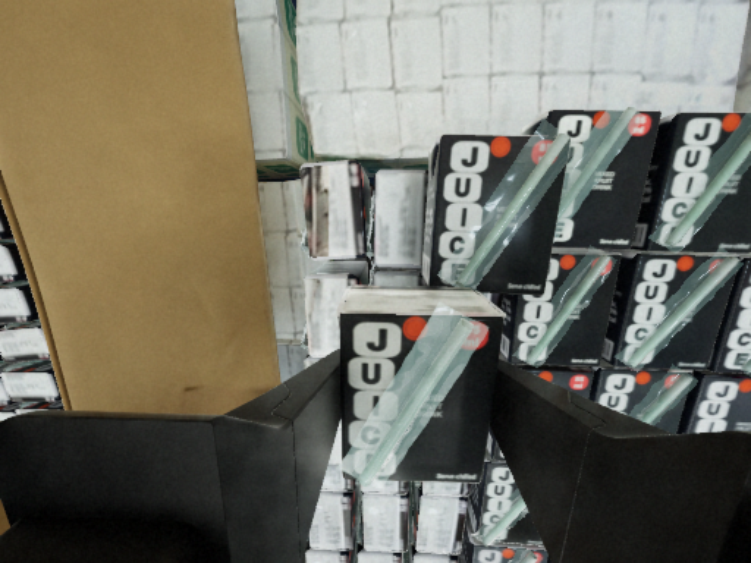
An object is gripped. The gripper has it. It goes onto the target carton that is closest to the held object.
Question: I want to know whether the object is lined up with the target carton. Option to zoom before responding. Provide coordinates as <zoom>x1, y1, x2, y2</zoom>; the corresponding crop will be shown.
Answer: <zoom>240, 240, 480, 480</zoom>
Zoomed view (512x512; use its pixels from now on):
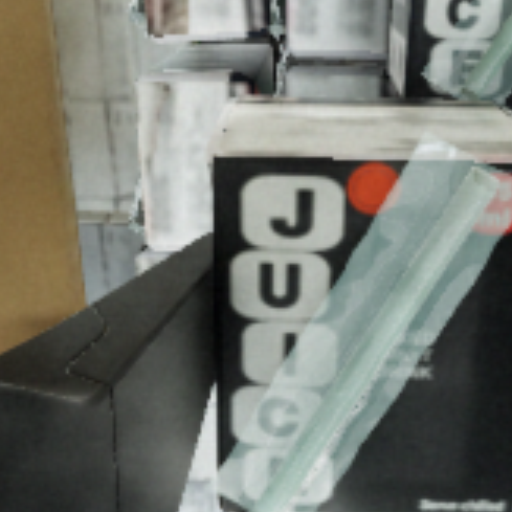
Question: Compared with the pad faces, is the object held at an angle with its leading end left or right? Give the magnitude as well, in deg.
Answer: 0°
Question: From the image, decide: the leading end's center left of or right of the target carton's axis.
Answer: right
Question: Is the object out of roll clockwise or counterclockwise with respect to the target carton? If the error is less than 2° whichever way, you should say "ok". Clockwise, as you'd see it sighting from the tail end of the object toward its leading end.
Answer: ok
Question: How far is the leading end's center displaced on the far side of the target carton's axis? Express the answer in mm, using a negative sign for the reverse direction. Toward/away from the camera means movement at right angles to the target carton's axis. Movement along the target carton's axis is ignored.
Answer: 3
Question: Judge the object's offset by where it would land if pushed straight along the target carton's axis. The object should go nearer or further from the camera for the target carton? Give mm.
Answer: Nearer, 3 mm.
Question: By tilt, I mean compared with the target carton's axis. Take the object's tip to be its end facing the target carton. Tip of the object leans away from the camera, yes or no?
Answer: No
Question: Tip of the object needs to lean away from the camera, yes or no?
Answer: Yes
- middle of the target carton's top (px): (340, 162)
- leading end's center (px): (356, 243)
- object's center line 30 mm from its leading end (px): (375, 344)
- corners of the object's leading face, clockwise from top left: (236, 92), (492, 97), (463, 376), (238, 370)
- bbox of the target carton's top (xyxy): [276, 64, 408, 254]
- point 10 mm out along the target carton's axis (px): (341, 176)
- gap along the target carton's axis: 39 mm
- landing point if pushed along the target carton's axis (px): (348, 172)
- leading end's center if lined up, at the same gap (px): (346, 230)
